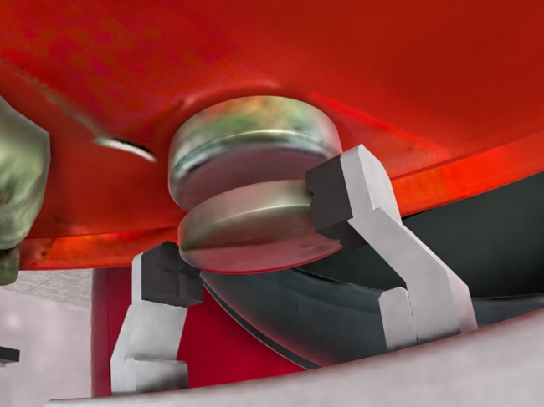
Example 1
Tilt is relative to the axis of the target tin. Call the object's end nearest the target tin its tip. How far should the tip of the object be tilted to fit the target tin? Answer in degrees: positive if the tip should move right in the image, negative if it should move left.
+2.7°

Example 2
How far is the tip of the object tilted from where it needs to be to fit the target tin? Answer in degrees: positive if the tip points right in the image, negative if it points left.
-2.7°

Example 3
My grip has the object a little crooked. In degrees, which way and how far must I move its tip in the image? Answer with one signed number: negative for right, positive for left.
-2.7°

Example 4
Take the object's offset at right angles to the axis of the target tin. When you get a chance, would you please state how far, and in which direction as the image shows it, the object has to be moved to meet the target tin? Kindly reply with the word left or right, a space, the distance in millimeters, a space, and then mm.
left 1.4 mm

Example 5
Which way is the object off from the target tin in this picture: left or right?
right

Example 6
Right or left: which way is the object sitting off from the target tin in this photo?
right

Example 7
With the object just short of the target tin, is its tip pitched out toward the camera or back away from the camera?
Out toward the camera
